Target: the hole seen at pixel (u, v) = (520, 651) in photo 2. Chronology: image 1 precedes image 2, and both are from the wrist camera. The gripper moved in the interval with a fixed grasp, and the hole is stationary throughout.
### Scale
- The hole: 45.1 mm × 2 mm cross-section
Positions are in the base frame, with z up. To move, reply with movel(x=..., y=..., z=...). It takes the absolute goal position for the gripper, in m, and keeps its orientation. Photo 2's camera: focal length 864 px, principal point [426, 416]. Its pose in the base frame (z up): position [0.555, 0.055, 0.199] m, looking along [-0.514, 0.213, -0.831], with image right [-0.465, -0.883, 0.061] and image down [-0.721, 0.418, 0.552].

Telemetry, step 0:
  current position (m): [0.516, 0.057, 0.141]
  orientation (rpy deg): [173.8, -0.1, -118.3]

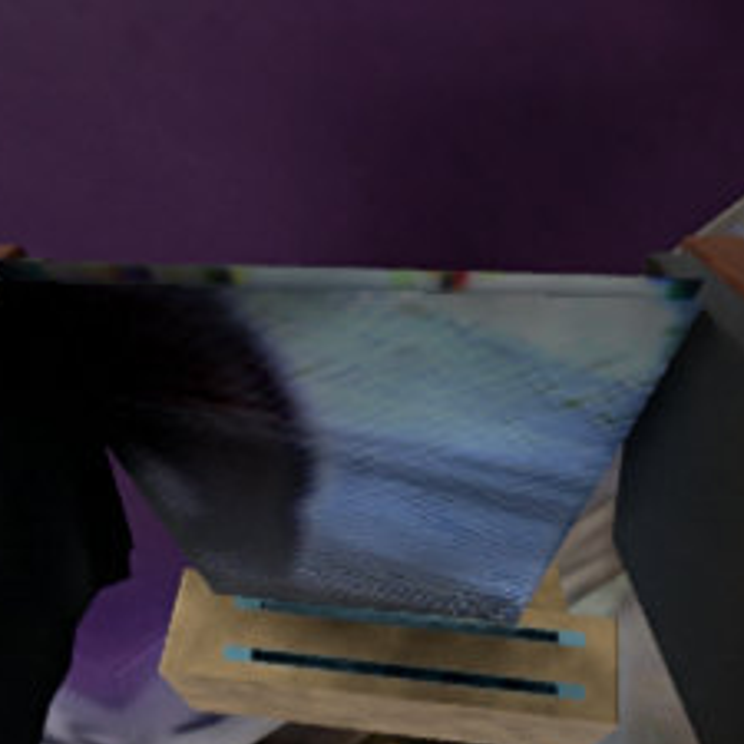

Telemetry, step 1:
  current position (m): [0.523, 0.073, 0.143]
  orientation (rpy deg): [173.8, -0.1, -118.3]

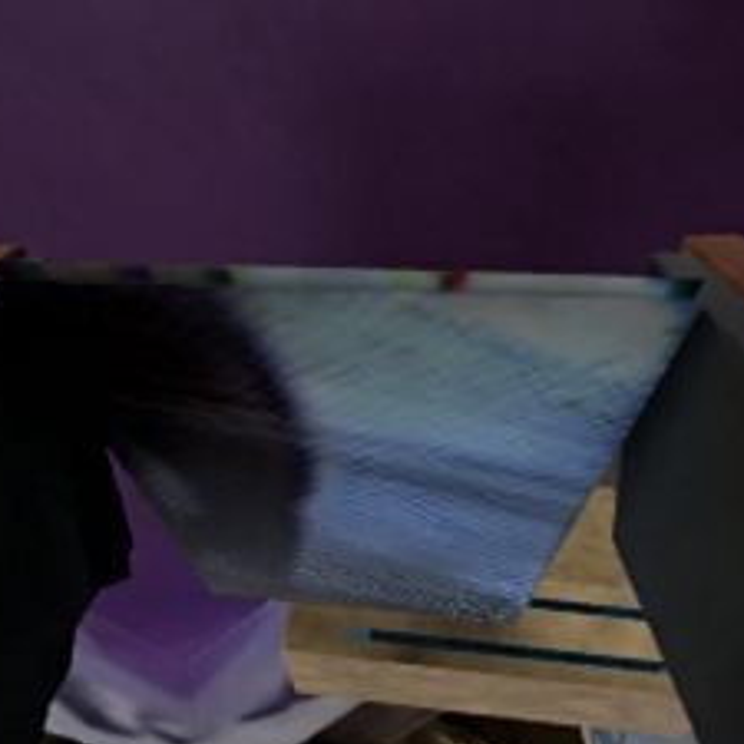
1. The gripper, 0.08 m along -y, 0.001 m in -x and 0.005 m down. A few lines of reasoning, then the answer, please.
Now at [0.523, 0.073, 0.143]
Move by [-0.001, -0.080, -0.005]
x: 0.523 - 0.001 = 0.522
y: 0.073 - 0.080 = -0.007
z: 0.143 - 0.005 = 0.138
So: movel(x=0.522, y=-0.007, z=0.138)
